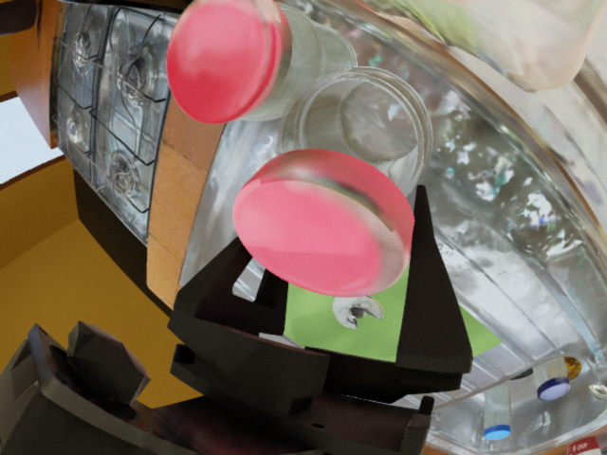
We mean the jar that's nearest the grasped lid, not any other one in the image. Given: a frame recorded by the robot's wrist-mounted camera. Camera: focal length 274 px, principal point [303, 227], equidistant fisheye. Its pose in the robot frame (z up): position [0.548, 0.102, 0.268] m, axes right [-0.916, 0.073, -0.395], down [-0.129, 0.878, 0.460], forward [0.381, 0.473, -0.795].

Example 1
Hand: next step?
Tilt the grasped lid's tail end 17° toward the top of the picture, pivoting on its leading end. Shift the grasped lid 2.2 mm to the right and 27.7 mm toward the top of the picture. Then guide it straight on.

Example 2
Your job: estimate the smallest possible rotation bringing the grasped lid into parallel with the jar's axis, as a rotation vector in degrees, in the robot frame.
[17, -1, 0]

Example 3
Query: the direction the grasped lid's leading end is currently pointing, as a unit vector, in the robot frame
[-0.02, -0.28, -0.96]

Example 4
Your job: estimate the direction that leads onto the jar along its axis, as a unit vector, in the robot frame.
[0.00, 0.00, -1.00]

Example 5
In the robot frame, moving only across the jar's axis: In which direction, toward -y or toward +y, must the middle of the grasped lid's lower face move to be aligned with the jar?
-y

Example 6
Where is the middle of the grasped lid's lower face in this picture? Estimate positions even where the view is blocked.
[327, 221]

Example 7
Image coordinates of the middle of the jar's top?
[345, 149]

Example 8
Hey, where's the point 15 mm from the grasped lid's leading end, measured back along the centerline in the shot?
[314, 247]

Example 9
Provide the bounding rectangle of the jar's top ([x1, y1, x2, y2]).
[276, 72, 423, 219]

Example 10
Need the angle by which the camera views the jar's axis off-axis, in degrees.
20°

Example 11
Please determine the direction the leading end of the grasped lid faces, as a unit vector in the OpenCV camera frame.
[0.38, -0.69, 0.62]

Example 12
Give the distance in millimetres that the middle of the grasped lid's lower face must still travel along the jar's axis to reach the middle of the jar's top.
13.1 mm

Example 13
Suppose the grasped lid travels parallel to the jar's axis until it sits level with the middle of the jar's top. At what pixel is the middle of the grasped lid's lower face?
[336, 208]
